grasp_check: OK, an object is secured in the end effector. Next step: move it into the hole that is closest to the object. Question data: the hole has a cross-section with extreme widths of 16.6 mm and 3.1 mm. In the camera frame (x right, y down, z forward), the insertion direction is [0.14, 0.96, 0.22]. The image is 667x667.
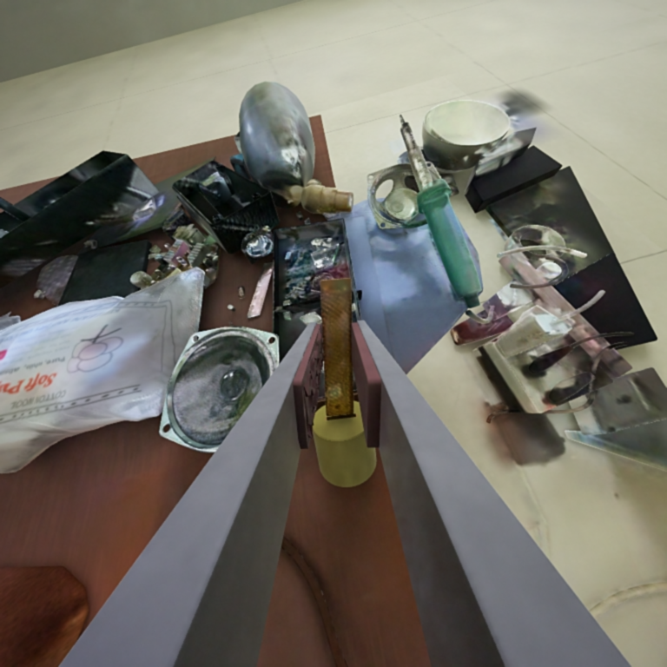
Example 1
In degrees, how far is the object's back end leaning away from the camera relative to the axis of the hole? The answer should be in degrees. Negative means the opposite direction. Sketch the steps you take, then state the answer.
If it were straight, the object would be seen about 54° from end-on
It's seen about 50° from end-on
Its back end leans 54 - 50 = 4° toward the camera, so its leading end points away from the camera
Final answer: -4
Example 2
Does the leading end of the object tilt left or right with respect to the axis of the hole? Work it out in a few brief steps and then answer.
Leading end at (339, 415)
50 mm back along its center line: (336, 328)
If it were straight, that would be at (326, 328)
The difference has a component of 9.4 px right
At about 2.03 px/mm, that's 9.4 / 2.03 = 4.6 mm
Its back end leans asin(4.6 / 50) = 5° that way, so its leading end points left
Final answer: Left
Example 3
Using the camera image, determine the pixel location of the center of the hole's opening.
(341, 416)
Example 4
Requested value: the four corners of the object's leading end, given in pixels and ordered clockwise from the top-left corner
(326, 414), (353, 413), (353, 416), (326, 416)
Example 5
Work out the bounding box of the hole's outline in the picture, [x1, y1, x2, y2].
[326, 413, 356, 420]
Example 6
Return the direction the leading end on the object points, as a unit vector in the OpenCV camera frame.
[0.04, 0.96, 0.29]
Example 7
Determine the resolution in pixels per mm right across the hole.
1.8
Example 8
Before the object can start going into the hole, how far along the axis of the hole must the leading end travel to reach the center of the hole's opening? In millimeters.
1.2 mm
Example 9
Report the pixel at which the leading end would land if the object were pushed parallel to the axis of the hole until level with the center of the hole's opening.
(340, 416)
